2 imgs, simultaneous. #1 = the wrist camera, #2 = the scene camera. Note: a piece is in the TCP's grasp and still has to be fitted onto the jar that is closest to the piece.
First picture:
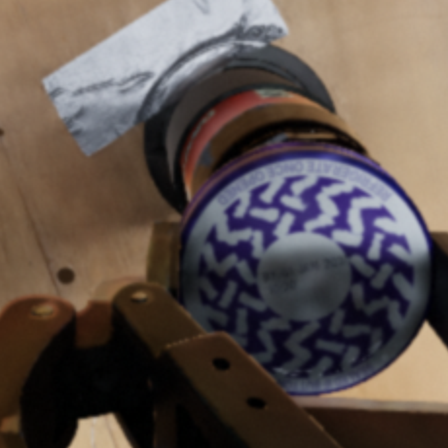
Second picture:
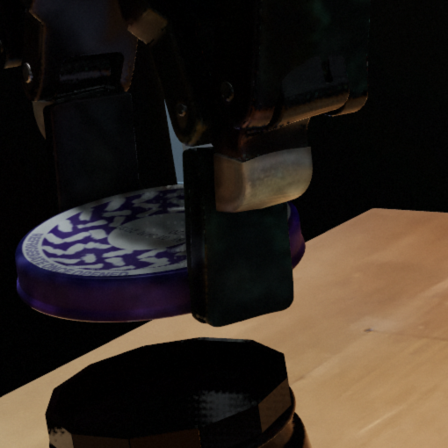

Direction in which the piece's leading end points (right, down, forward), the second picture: [0.09, 0.97, 0.23]
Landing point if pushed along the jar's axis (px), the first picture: (272, 220)
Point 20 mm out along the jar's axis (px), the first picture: (324, 251)
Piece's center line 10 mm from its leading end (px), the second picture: (158, 223)
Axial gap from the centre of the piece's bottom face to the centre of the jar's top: 33.8 mm
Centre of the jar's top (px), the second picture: (168, 382)
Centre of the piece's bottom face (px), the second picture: (163, 263)
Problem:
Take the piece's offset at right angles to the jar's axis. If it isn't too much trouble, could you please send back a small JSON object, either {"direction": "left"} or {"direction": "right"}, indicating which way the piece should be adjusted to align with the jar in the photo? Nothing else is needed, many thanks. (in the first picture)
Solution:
{"direction": "right"}
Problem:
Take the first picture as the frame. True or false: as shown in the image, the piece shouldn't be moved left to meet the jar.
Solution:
True
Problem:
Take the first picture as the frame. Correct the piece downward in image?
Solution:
Yes
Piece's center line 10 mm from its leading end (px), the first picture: (305, 280)
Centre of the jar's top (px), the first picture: (307, 226)
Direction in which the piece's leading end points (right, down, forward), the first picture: [0.05, -0.16, 0.99]
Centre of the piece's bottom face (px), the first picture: (297, 264)
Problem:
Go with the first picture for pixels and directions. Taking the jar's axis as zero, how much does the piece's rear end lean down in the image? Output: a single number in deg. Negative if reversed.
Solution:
-1
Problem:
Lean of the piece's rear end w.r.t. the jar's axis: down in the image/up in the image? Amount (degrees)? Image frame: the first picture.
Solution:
Up, 1°
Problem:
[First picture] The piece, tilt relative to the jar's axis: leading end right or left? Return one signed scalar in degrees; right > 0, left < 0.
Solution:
4
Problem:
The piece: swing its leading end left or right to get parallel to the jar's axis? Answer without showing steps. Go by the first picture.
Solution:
Left
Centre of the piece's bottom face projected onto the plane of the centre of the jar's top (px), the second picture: (183, 397)
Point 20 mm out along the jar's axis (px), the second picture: (156, 306)
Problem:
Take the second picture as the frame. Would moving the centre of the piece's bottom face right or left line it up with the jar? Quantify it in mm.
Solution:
Left, 3.1 mm
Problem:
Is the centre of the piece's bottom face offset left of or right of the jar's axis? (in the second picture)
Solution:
Right
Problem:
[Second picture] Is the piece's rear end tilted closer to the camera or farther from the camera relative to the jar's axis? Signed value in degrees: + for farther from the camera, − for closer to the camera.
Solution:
-4
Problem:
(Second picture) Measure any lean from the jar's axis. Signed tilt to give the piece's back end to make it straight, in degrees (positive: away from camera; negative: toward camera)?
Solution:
+4°
